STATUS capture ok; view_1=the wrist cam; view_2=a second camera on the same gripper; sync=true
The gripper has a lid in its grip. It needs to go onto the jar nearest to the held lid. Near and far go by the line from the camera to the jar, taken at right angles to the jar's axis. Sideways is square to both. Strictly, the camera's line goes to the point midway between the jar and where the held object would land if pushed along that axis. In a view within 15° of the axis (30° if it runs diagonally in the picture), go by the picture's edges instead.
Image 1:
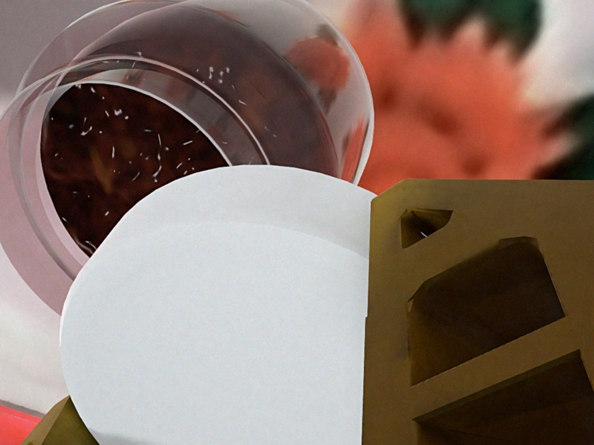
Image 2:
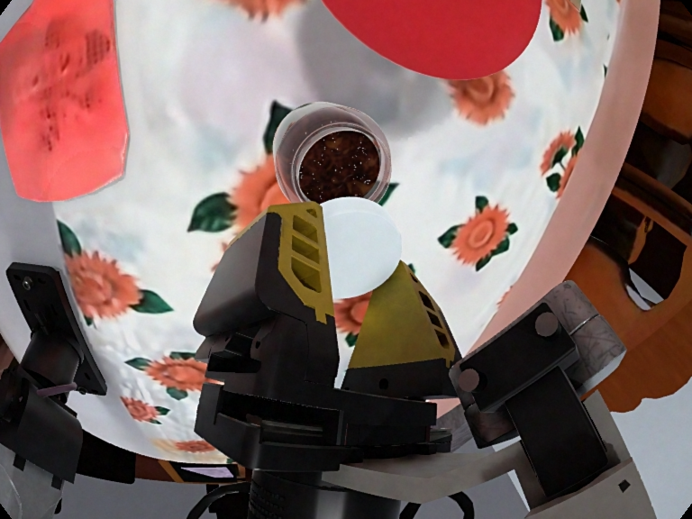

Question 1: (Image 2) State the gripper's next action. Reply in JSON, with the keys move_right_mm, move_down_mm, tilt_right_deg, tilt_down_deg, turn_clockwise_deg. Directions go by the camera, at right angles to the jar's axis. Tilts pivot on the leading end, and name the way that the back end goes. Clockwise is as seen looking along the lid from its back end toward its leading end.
{"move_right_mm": 4.4, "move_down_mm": -32.8, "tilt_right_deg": 4, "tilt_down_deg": -4, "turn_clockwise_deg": 0}
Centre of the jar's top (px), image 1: (116, 225)
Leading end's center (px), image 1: (280, 346)
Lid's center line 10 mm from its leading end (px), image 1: (263, 397)
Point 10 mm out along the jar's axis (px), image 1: (83, 253)
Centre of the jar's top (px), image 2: (345, 176)
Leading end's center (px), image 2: (344, 246)
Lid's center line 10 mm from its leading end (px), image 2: (348, 258)
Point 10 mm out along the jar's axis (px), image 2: (351, 183)
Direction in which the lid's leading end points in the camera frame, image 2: [-0.20, -0.63, 0.75]
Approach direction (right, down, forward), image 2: [-0.28, -0.56, 0.78]
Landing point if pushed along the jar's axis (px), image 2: (337, 233)
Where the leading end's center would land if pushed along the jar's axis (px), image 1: (303, 299)
